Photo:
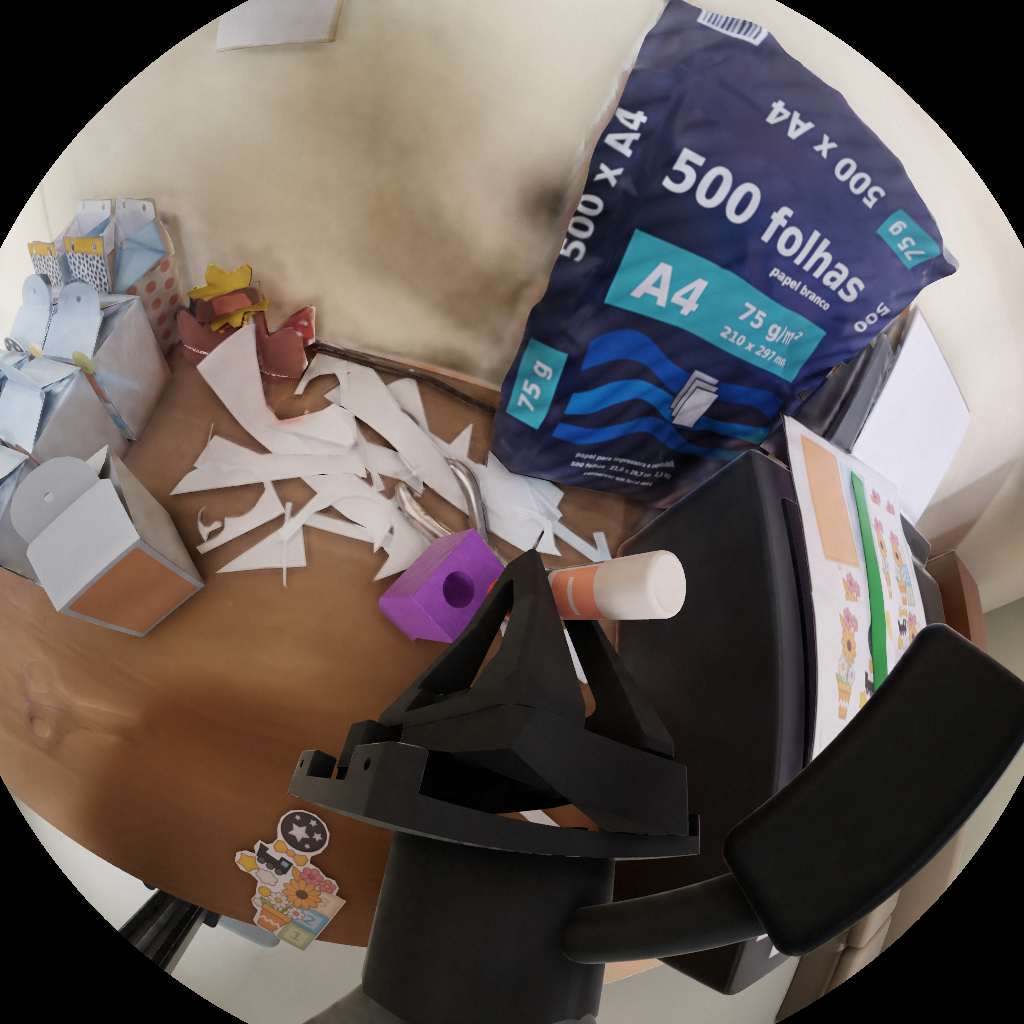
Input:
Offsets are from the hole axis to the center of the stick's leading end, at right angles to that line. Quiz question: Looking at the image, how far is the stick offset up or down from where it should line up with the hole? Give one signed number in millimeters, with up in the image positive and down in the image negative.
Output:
-4.7 mm
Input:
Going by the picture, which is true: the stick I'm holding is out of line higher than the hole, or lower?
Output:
lower
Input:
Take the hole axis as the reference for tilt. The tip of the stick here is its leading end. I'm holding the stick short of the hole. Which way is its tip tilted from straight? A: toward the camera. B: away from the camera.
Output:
B
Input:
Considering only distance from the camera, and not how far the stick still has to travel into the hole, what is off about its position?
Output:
It is too close to the camera
